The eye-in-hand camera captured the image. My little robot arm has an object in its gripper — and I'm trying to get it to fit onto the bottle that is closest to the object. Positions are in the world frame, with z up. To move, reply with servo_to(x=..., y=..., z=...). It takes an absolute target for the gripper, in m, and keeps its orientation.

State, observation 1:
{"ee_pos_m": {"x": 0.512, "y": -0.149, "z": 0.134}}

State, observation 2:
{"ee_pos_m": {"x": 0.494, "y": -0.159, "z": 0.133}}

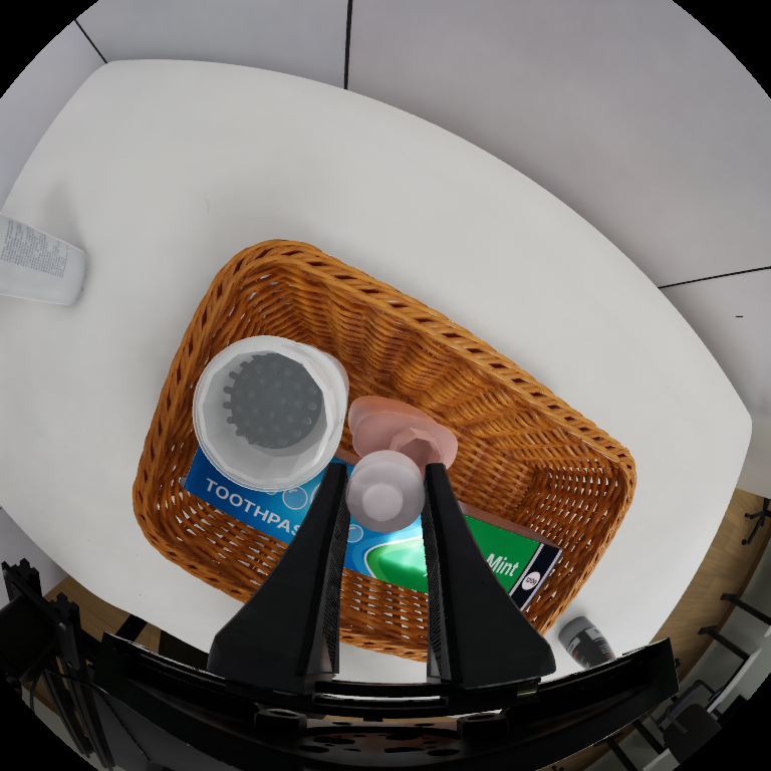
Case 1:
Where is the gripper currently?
{"x": 0.494, "y": -0.159, "z": 0.133}
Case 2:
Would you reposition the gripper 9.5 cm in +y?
servo_to(x=0.494, y=-0.064, z=0.133)
